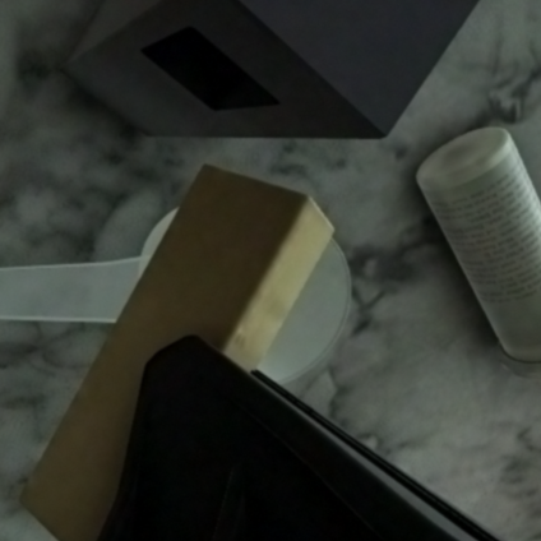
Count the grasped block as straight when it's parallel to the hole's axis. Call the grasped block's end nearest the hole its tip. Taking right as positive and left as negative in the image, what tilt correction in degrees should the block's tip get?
4°
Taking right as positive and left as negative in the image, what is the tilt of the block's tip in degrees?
-4°
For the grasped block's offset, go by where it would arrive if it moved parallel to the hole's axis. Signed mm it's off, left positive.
-20.6 mm
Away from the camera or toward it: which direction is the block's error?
Away from the camera.
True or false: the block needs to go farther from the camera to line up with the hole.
False
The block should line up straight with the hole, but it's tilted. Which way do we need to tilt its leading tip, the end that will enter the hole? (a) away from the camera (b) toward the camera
b
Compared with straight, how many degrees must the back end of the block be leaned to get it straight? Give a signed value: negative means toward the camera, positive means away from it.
+5°
